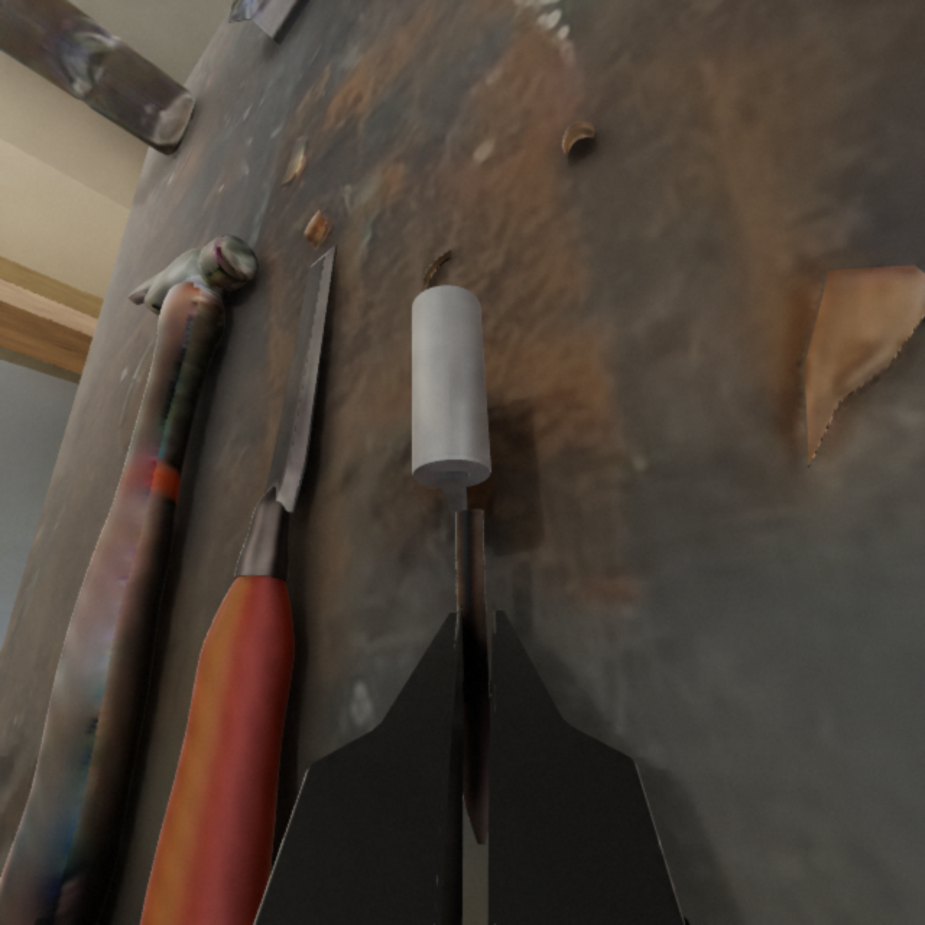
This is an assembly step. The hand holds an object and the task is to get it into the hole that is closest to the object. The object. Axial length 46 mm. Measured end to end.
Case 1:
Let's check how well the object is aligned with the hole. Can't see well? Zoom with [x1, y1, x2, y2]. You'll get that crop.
[310, 370, 620, 680]
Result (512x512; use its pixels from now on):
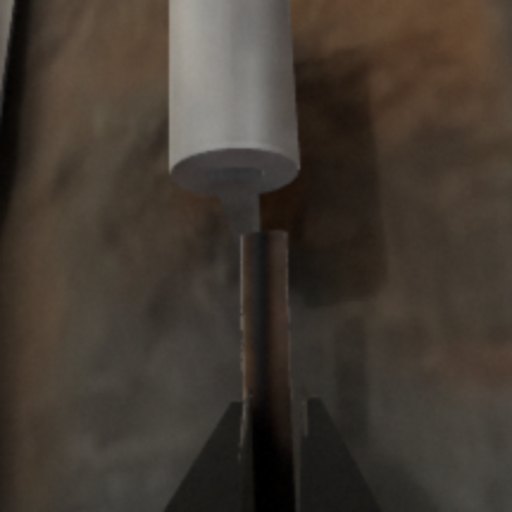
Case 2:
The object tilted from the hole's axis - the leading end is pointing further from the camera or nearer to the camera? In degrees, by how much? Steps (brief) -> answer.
If it were straight, the object would be seen about 72° from end-on
It's seen about 74° from end-on
Its rear end leans 74 - 72 = 2° further from the camera, so its leading end points nearer to the camera
=> Nearer, 2°
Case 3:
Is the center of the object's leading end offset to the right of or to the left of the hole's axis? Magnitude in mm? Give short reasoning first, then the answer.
Leading end at [263, 233], hole at [234, 173]
Gap along the axis ≈ 4.3 mm
Pushed straight in, it lands at [261, 193]
Its miss has a component of 26.2 px to the right
Scale that way ≈ 10.06 px/mm
Offset = 26.2 / 10.06 = 2.6 mm
=> Right, 2.6 mm
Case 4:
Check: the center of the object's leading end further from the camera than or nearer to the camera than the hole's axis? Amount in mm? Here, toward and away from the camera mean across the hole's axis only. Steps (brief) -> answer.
Leading end at [263, 233], hole at [234, 173]
Gap along the axis ≈ 4.3 mm
Pushed straight in, it lands at [261, 193]
Its miss has a component of 20.3 px further from the camera
Scale that way ≈ 3.66 px/mm
Offset = 20.3 / 3.66 = 5.5 mm
=> Further, 5.5 mm
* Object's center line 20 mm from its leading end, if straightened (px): [272, 443]
